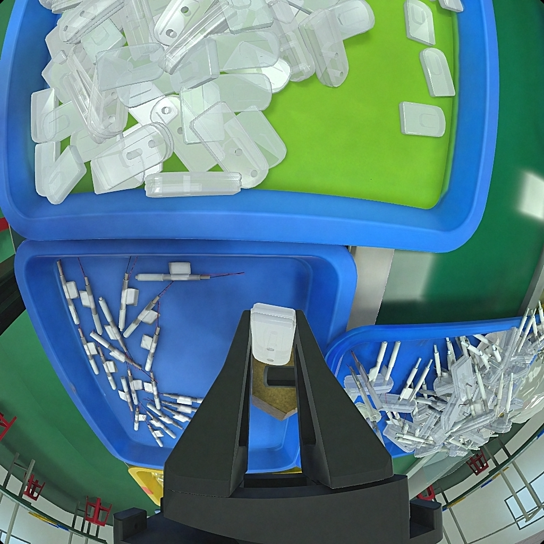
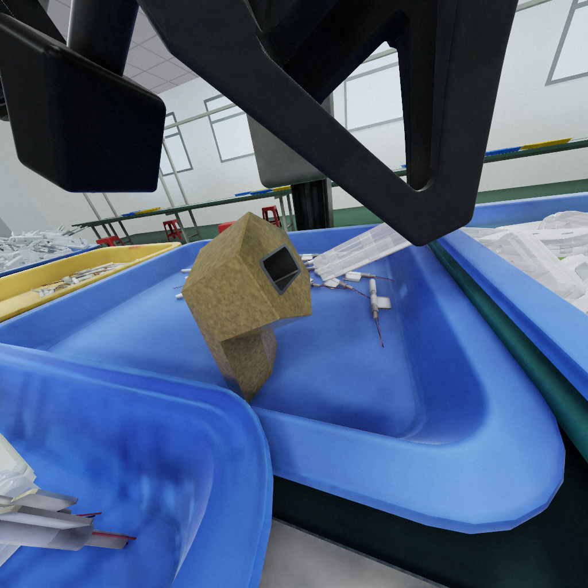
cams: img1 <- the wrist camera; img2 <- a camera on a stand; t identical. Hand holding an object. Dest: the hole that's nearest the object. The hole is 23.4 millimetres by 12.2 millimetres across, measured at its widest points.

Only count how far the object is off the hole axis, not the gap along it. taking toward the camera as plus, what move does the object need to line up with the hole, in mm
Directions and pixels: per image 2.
+10.7 mm
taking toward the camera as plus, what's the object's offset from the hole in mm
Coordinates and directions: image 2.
-10.7 mm
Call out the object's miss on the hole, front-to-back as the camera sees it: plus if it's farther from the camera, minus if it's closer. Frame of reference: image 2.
+10.7 mm
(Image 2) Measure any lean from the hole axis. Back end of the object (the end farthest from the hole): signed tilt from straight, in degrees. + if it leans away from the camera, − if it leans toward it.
4°
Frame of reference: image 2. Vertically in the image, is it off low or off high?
Low
